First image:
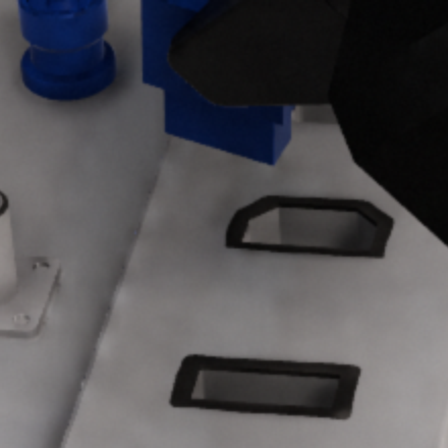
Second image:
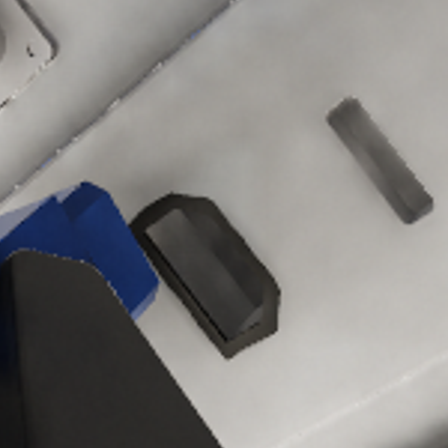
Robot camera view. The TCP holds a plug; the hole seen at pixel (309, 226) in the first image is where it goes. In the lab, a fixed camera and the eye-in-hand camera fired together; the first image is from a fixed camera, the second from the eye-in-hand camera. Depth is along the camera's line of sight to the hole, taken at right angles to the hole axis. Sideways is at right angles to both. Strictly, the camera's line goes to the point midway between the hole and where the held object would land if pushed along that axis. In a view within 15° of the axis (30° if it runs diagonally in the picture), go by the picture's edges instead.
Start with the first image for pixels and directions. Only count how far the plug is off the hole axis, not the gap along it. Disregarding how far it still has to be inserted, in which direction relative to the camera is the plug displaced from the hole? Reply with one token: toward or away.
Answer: away
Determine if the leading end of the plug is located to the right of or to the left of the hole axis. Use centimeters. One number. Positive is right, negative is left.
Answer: -1.0
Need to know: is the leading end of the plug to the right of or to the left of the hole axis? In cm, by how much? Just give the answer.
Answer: 1.0 cm left
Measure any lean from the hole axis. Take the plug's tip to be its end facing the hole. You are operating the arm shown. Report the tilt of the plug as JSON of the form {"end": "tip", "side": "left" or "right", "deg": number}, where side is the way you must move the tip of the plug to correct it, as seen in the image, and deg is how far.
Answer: {"end": "tip", "side": "right", "deg": 3}
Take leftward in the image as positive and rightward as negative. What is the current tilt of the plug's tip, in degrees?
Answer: 3°
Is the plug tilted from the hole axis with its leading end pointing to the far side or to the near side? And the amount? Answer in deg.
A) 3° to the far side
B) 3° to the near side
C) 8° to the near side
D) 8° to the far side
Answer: D
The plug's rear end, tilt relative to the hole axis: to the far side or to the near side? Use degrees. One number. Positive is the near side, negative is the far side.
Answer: 8
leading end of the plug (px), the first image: (230, 131)
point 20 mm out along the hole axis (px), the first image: (302, 107)
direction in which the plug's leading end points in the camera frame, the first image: [-0.01, 0.69, 0.72]
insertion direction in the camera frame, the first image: [0.05, 0.79, 0.61]
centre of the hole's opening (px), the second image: (208, 270)
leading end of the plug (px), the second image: (108, 245)
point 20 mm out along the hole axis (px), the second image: (139, 337)
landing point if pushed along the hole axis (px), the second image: (163, 203)
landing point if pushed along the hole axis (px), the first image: (237, 218)
